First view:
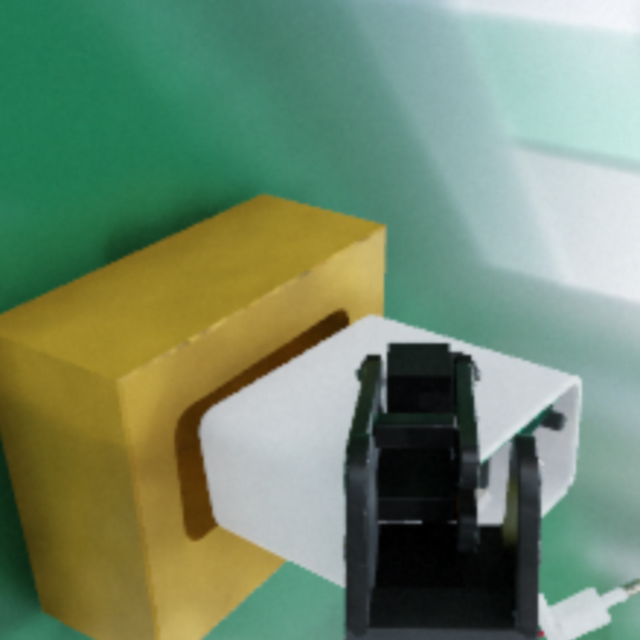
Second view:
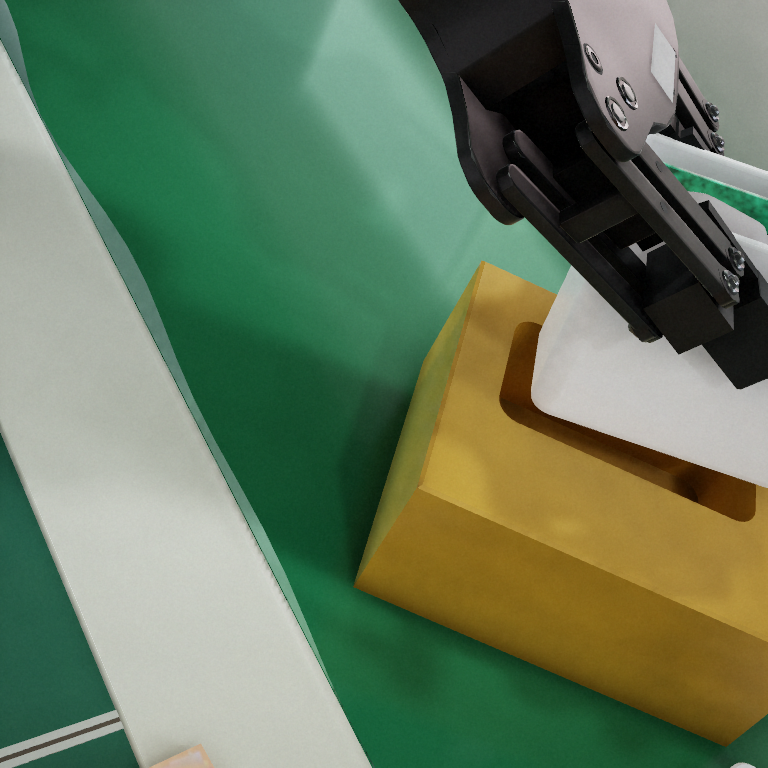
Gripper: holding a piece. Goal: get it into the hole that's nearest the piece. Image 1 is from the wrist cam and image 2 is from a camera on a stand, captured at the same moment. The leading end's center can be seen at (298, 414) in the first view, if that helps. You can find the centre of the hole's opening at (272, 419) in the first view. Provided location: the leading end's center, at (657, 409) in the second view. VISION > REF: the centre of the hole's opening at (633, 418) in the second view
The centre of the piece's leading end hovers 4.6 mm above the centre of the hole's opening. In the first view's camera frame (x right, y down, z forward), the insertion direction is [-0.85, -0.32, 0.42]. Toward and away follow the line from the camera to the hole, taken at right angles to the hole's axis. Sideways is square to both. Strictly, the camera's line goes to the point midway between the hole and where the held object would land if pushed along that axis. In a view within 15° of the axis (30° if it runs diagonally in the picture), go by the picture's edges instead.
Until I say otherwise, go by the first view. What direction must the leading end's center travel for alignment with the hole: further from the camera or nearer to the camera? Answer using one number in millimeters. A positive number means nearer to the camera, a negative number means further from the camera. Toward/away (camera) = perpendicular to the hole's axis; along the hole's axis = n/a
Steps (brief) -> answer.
The first view: leading end at (298, 414), hole at (272, 419)
The second view: leading end at (657, 409), hole at (633, 418)
Let g be the gap along the axis, d the offset away from the first view's camera, and s the offset downward in the first view
s ≈ -3.0 mm
In the first view it looks 5.0 mm out along the axis: 0.85 g + 0.53 d = 5.0
In the second view it looks 2.9 mm across the axis (right is positive): 0.95 d - 0.3 s = 2.9
Solving: g = 4.6 mm, d = 2.1 mm
Answer: +2.1
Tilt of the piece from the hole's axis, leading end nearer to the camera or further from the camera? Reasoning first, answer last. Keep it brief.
If it were straight, the piece would be seen about 59° from end-on
It's seen about 53° from end-on
Its tail end leans 59 - 53 = 6° nearer to the camera, so its leading end points further from the camera
Answer: Further
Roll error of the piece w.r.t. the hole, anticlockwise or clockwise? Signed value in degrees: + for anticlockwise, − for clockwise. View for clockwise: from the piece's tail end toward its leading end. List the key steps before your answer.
Across its leading end, its midline runs from (292, 356) to (303, 468)
Matched to the hole, that would run from (293, 355) to (302, 469)
So it's rolled about 1° anticlockwise
Answer: +1
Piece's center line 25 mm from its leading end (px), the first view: (384, 448)
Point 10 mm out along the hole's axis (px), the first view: (308, 432)
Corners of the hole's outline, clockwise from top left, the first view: (171, 417), (349, 302), (348, 420), (187, 550)
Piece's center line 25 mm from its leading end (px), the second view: (706, 326)
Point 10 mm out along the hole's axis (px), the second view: (655, 390)
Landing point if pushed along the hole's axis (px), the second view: (647, 421)
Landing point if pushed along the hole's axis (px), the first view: (281, 408)
